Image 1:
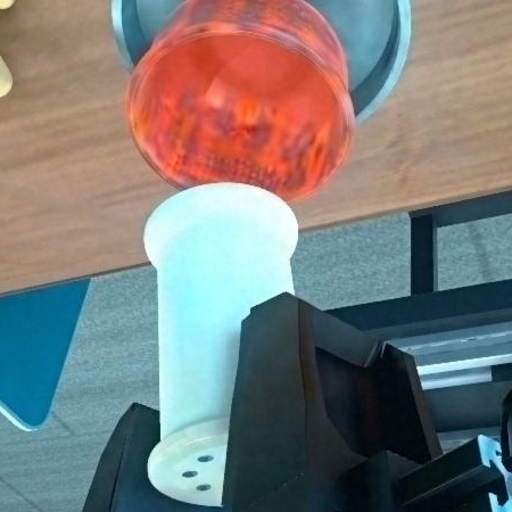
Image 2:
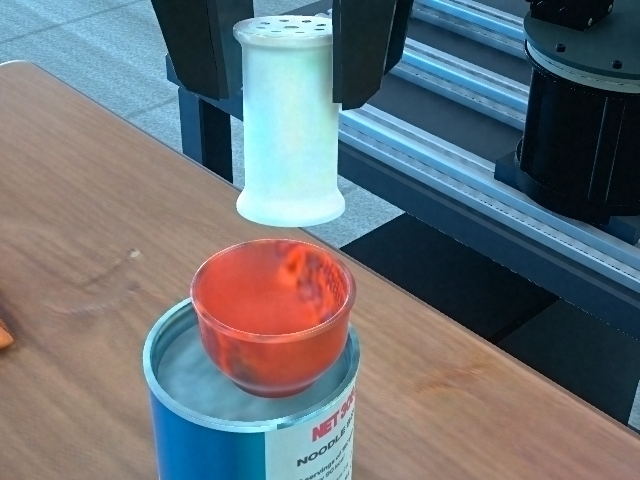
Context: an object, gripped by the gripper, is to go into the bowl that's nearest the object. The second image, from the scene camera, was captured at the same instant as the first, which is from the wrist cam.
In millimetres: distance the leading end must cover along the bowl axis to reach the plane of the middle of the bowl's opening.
25 mm
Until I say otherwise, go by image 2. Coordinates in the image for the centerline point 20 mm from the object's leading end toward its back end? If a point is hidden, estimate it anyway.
(291, 136)
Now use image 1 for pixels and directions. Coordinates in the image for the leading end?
(221, 235)
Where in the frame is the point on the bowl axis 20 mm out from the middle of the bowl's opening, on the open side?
(224, 196)
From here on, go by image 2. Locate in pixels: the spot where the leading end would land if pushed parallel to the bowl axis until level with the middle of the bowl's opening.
(291, 281)
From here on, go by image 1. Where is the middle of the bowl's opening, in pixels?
(238, 128)
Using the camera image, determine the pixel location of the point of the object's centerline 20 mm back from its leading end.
(228, 321)
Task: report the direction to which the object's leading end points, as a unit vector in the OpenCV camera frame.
[-0.07, -0.83, 0.55]
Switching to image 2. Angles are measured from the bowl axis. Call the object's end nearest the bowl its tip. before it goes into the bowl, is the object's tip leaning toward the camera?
yes
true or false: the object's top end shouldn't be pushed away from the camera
true
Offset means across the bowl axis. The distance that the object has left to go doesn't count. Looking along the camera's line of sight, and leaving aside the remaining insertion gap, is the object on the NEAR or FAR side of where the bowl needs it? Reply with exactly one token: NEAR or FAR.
FAR
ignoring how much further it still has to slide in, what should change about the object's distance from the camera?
make it closer
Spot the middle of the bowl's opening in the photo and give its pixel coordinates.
(273, 285)
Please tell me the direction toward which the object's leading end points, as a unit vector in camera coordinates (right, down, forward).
[-0.01, 0.92, 0.39]
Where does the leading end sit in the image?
(291, 207)
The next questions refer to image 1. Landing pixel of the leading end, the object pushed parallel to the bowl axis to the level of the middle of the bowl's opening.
(238, 148)
